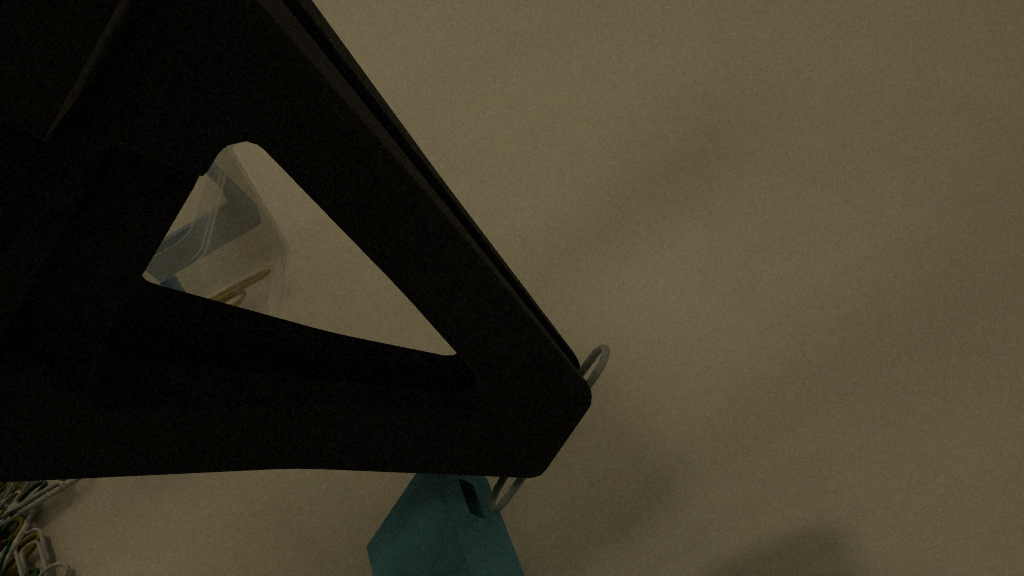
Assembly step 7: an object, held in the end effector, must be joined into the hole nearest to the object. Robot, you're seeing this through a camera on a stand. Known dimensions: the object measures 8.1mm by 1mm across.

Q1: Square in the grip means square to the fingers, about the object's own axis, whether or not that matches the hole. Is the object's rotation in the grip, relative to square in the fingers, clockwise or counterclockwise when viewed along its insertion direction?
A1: Clockwise
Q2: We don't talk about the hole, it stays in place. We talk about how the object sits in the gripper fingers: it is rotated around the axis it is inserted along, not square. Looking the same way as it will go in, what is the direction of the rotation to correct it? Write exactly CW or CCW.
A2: CCW
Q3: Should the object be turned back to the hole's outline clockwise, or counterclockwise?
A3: counterclockwise
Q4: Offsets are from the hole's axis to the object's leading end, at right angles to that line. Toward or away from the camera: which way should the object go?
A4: Away from the camera
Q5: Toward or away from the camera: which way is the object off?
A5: Toward the camera
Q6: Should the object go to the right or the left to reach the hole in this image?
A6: The left
